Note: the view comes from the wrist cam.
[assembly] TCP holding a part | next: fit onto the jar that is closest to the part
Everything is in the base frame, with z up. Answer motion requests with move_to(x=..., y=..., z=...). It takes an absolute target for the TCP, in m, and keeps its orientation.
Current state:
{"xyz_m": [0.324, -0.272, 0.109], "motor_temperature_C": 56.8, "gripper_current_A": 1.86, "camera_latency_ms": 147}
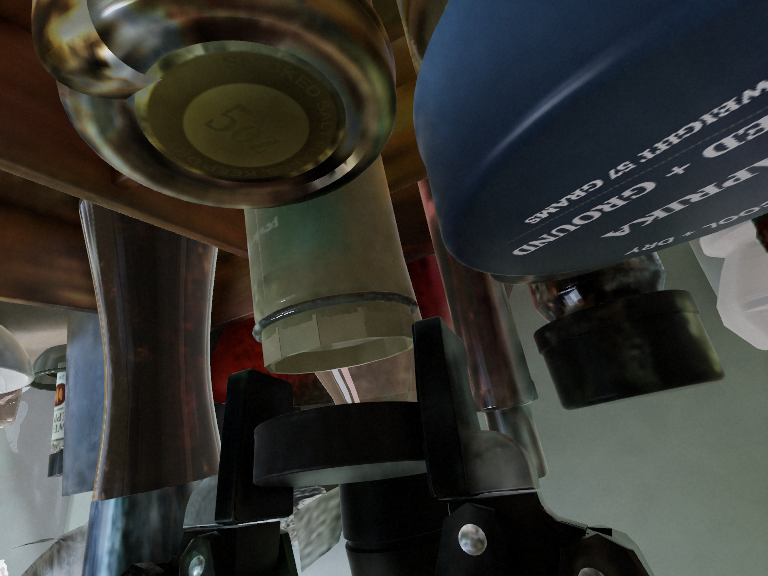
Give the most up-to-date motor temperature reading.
56.8 C
